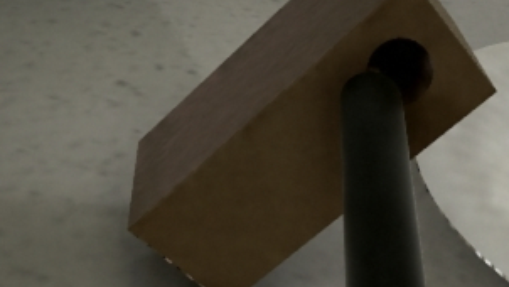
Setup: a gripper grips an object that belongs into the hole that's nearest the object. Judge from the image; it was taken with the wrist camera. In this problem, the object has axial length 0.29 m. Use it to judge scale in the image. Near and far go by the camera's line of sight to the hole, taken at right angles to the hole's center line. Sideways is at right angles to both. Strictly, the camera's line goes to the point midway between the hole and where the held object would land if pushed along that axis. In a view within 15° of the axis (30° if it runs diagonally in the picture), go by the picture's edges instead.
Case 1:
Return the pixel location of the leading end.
(370, 99)
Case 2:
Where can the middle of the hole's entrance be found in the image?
(399, 72)
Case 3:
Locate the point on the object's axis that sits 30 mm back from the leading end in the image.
(378, 213)
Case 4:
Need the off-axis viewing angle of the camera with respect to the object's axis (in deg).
28.9°
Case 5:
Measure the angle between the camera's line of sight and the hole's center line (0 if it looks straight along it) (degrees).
25.1°
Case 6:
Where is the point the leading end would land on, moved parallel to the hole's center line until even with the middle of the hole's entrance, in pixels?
(368, 91)
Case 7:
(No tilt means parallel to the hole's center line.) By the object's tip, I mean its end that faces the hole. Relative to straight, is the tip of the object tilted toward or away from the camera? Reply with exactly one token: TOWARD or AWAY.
TOWARD
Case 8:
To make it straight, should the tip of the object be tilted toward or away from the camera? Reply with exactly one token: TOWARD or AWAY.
AWAY
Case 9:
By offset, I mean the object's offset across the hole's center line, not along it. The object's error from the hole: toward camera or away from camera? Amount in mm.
Away from camera, 0.8 mm.
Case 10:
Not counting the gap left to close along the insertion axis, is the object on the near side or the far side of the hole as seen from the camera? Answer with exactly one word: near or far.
far
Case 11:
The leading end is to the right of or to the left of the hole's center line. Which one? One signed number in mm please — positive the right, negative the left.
-5.8
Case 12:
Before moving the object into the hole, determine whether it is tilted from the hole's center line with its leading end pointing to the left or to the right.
Right
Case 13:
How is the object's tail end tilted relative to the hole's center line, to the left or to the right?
Left
